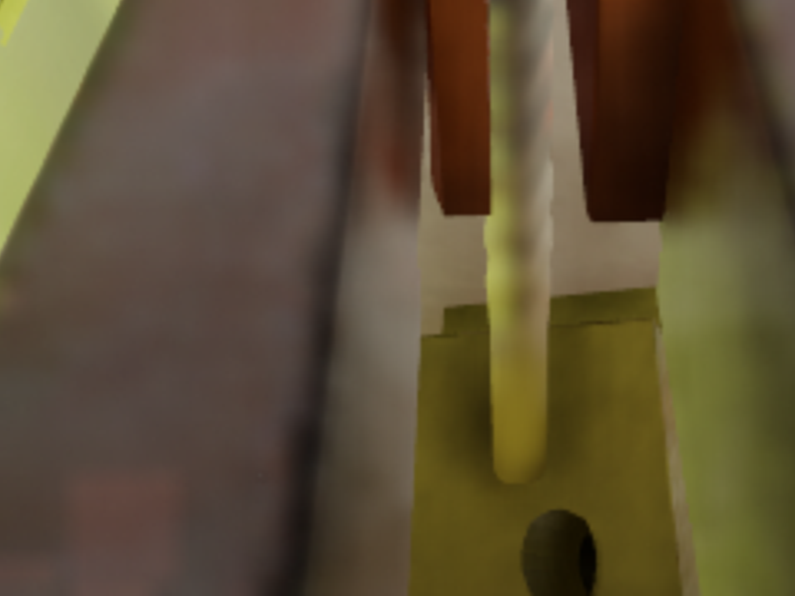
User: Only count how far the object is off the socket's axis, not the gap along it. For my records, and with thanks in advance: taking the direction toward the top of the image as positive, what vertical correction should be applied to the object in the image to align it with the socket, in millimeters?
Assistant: -7 mm

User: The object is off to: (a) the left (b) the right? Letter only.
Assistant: a

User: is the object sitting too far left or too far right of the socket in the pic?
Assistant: too far left

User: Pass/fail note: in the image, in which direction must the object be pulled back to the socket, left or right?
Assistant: Right

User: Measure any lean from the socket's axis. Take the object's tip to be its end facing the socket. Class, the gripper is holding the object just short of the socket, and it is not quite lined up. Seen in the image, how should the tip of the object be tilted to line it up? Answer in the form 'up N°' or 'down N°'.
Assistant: up 23°

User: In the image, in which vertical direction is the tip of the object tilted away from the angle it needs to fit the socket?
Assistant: Down

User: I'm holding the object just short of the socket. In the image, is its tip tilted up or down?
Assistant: Down

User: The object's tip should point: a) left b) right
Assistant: b

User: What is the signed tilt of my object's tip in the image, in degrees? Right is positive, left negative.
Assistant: -10°
